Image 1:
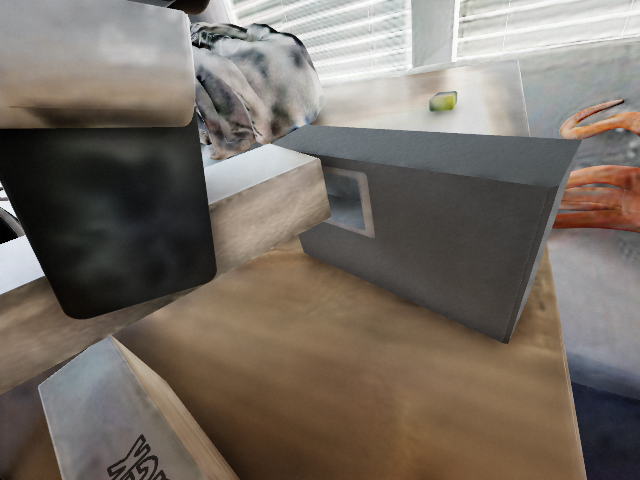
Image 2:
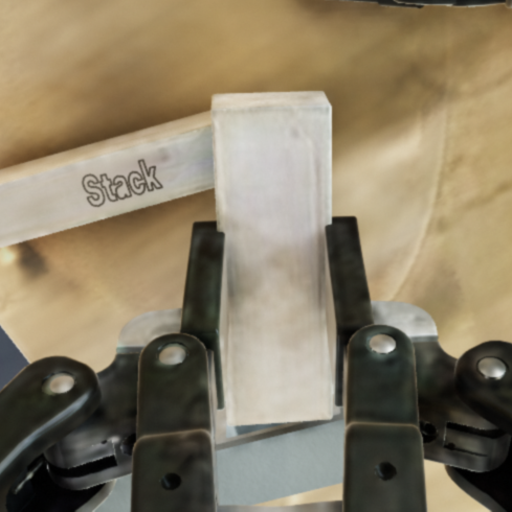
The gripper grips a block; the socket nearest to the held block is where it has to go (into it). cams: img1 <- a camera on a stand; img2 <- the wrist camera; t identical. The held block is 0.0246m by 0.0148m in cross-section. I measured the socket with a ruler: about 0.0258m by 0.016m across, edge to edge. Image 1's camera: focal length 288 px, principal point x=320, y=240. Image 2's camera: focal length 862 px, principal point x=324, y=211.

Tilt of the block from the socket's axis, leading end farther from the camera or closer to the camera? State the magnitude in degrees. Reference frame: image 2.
Farther, 5 deg
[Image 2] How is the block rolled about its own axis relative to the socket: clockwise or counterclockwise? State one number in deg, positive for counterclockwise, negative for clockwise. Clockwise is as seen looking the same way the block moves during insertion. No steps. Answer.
2
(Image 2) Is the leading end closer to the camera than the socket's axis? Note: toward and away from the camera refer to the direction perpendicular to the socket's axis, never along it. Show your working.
Image 2: leading end at x=278, y=406, socket at x=276, y=409
Image 1: leading end at x=299, y=177, socket at x=324, y=196
Let g be the gap along the axis, d the offset away from image 2's camera, and s the offset to the right in image 2
s ≈ 0.6 mm
In image 2 it looks 0.5 mm out along the axis: 0.88 g + 0.47 d = 0.5
In image 1 it looks -7.7 mm across the axis (down is positive): 0.86 d - 0.51 s = -7.7
Solving: g = 5.2 mm, d = -8.6 mm
Final answer: Yes
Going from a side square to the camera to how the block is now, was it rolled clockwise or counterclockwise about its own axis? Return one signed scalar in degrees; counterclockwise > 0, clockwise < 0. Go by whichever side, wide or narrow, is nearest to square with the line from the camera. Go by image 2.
3
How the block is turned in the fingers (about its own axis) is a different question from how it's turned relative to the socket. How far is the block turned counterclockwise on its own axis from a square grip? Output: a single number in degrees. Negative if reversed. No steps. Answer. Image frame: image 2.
3
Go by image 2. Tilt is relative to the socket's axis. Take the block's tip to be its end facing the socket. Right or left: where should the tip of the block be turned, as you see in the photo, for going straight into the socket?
right
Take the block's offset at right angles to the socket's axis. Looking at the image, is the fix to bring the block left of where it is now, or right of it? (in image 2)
The fix is to bring it left.
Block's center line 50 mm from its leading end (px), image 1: x=80, y=275
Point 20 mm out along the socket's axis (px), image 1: x=271, y=238
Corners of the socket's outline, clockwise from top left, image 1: x=285, y=164, x=357, y=178, x=365, y=231, x=300, y=209
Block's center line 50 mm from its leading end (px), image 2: x=273, y=211
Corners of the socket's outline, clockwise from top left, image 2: x=227, y=406, x=324, y=382, x=328, y=412, x=225, y=438
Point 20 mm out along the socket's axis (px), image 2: x=256, y=338
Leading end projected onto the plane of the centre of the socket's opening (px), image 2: x=283, y=425
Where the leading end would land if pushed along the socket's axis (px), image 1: x=313, y=168
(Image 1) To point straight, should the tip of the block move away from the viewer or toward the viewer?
away
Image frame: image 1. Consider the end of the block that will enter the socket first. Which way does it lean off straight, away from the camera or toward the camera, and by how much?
Toward the camera, 8°
